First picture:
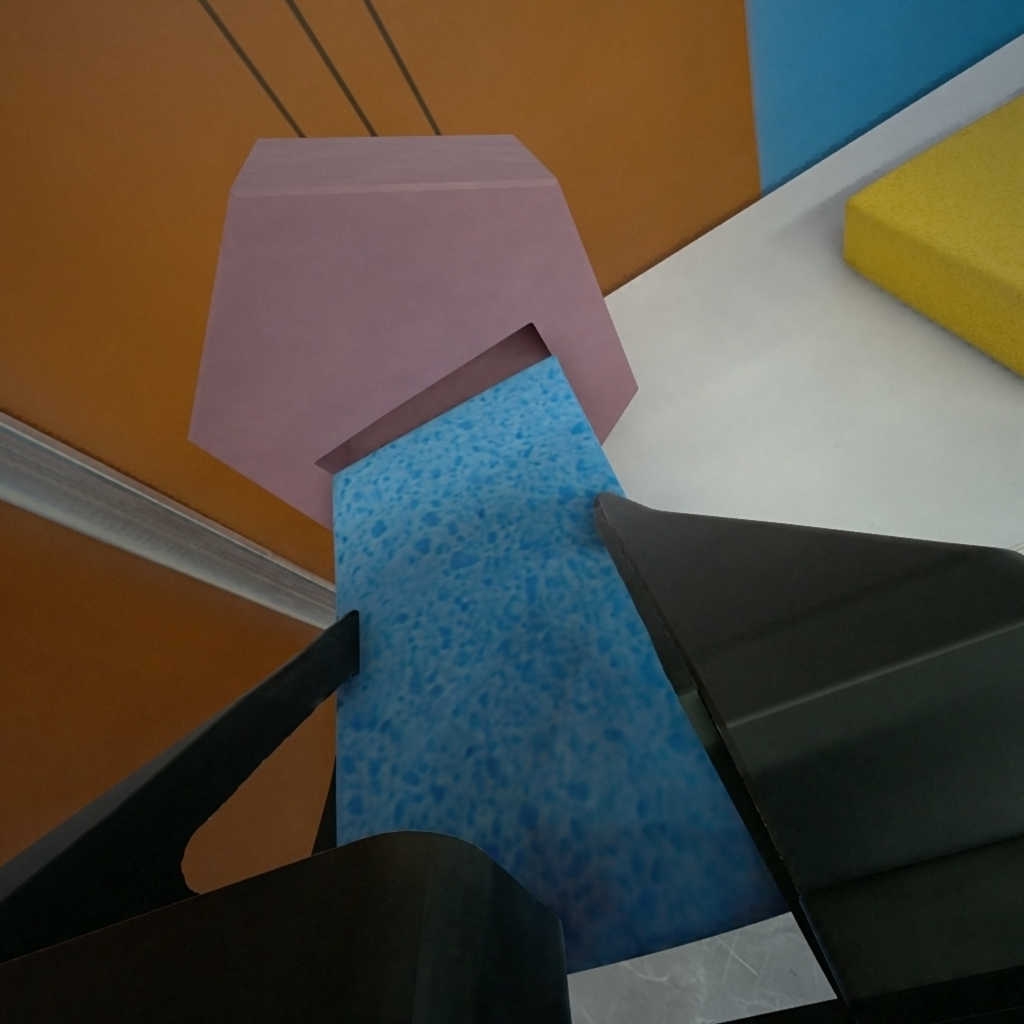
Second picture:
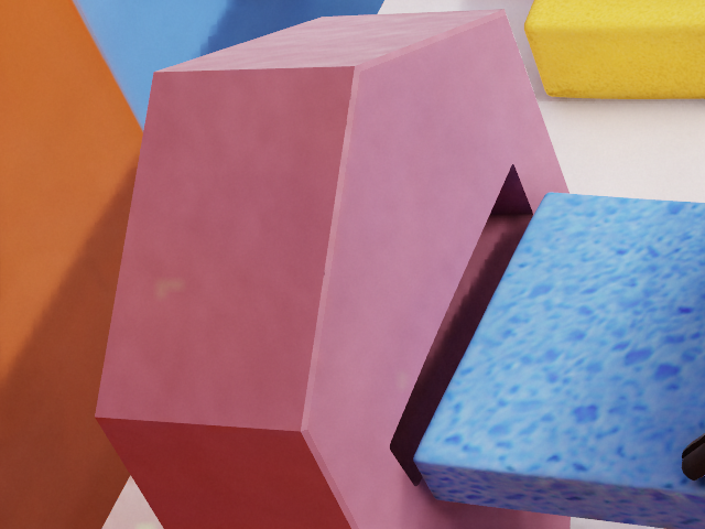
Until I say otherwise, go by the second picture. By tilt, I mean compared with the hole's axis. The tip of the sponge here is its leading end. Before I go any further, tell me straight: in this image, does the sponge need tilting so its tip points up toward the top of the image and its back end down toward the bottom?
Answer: No
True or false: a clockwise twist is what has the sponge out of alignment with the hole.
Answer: True
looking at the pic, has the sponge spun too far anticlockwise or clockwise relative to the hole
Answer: clockwise
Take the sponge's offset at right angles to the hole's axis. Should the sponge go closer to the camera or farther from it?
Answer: Closer
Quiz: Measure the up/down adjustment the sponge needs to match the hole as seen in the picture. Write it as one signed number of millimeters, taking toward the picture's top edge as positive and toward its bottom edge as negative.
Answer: +3.9 mm
